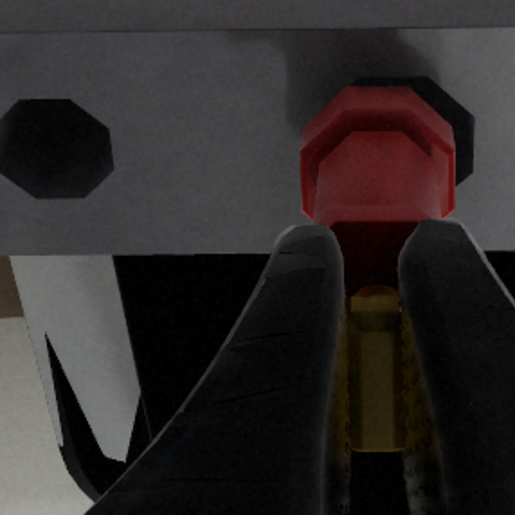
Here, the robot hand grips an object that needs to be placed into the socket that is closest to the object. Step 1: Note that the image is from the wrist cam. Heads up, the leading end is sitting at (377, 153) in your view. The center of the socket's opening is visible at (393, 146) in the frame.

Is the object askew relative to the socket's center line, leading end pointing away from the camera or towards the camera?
away

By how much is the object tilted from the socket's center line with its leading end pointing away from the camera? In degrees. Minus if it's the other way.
11

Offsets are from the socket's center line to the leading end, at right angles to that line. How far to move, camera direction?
2.9 mm away from the camera.

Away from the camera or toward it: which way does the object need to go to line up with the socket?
away

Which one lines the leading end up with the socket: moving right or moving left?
right

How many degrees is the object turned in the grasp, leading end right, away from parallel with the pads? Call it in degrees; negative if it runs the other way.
1

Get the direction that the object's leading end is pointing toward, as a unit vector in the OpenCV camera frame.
[0.01, -0.33, 0.94]

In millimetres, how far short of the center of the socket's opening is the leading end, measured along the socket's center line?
6.0 mm

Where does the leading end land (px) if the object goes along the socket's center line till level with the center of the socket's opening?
(377, 128)
